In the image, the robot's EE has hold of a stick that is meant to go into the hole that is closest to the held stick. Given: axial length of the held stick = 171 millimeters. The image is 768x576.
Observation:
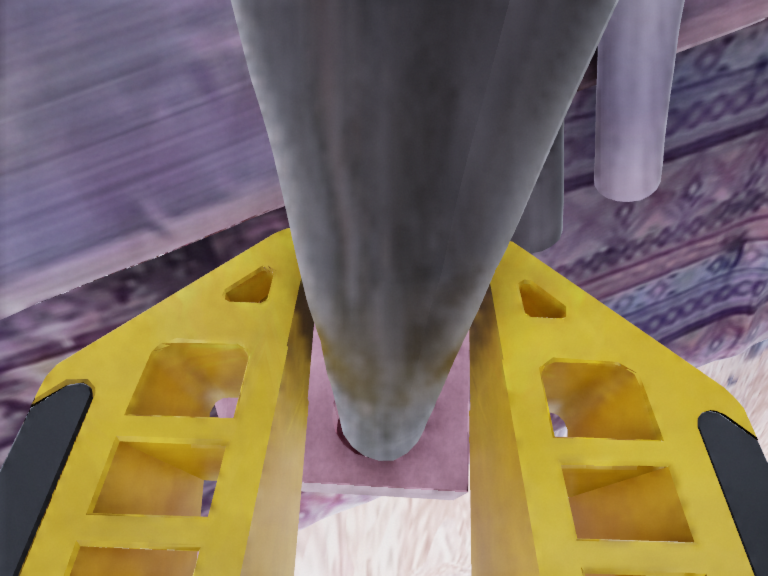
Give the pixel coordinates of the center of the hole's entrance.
(374, 414)
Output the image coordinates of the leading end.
(382, 417)
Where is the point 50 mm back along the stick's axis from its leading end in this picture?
(386, 372)
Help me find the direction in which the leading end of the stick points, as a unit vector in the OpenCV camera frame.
[-0.02, 0.35, 0.94]
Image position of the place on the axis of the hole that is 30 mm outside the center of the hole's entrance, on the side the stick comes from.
(375, 391)
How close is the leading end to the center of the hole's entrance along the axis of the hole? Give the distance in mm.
Unclear when looking along the axis: about 6 to 26 mm. A look from the side would help.
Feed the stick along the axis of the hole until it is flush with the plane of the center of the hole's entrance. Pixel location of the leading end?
(381, 426)
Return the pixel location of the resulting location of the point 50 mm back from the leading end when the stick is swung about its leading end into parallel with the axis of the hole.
(388, 371)
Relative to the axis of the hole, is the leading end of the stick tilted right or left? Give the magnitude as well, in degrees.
0°
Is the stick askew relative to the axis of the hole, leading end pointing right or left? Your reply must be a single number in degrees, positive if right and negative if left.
0
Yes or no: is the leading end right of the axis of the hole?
Yes
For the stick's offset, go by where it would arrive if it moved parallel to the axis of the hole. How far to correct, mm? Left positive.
2.1 mm
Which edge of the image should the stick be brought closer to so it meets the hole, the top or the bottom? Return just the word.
top
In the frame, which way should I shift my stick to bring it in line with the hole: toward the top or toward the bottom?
top
